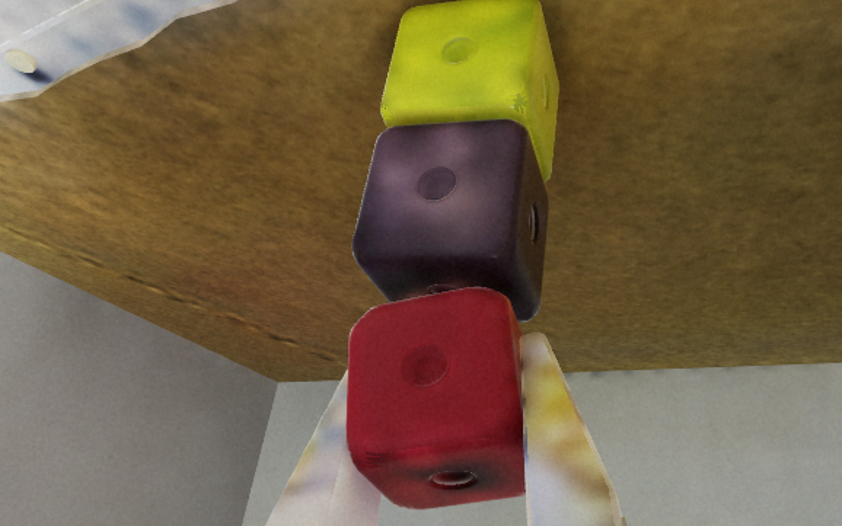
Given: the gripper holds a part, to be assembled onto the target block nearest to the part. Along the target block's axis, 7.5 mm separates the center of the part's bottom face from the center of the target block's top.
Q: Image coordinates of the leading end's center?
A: (444, 330)

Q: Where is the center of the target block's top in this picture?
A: (448, 295)

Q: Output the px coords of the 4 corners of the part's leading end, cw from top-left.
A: (348, 306), (500, 276), (530, 352), (397, 375)

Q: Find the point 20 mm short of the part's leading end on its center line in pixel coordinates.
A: (449, 416)

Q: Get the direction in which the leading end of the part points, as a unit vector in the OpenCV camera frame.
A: [-0.04, -0.78, 0.63]

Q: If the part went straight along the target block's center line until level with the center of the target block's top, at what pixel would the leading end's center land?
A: (448, 299)

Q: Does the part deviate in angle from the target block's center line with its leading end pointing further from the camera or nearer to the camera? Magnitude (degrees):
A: 11 degrees further

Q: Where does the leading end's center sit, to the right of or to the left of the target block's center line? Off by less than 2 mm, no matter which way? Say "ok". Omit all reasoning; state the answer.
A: ok

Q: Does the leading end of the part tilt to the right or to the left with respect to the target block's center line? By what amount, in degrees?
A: 10 degrees left

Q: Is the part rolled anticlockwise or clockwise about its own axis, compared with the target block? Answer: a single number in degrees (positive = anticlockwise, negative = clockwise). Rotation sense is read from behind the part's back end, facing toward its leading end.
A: -1

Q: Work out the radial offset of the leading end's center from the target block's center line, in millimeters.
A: 1.9
